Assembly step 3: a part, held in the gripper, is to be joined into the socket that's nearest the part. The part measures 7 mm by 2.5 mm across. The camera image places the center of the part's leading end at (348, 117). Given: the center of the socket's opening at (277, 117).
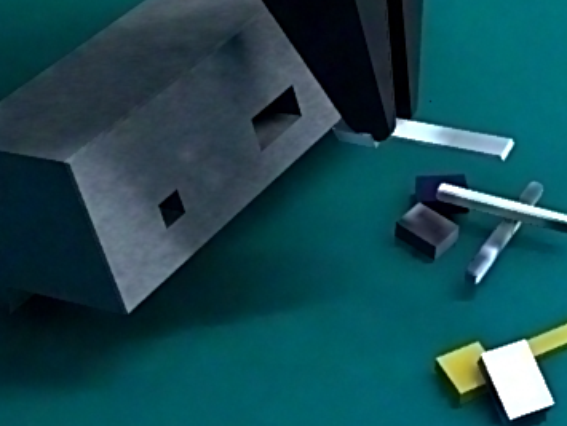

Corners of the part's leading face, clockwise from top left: (357, 94), (364, 105), (339, 140), (332, 129)
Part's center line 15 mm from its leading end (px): (429, 132)
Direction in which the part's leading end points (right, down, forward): [-0.82, -0.11, 0.56]
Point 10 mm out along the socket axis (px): (330, 125)
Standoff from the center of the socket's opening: 12.0 mm
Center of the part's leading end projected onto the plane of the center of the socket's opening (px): (284, 108)
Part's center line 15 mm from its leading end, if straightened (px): (433, 128)
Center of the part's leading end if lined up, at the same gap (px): (341, 126)
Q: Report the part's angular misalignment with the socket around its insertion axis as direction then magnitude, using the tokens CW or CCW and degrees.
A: CCW 16.4
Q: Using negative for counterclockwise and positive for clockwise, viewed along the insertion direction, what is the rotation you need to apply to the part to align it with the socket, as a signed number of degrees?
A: +16.4°
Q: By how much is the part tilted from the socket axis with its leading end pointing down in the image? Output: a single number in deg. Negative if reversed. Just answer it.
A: -2.1
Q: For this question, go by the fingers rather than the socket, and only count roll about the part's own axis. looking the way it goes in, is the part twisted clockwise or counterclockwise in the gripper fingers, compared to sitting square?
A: counterclockwise
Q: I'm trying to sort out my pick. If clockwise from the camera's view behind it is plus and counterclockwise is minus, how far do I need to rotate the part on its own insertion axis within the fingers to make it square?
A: 16.2°
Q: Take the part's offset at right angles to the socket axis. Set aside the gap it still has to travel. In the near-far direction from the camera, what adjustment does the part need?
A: Move it nearer the camera.
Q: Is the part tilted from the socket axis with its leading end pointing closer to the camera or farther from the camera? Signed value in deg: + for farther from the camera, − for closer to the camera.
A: +3.2
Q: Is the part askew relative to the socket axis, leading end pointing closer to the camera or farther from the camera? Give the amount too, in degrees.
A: 3.2 degrees farther
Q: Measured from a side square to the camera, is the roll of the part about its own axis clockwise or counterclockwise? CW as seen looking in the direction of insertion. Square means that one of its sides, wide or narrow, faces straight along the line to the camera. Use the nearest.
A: Clockwise
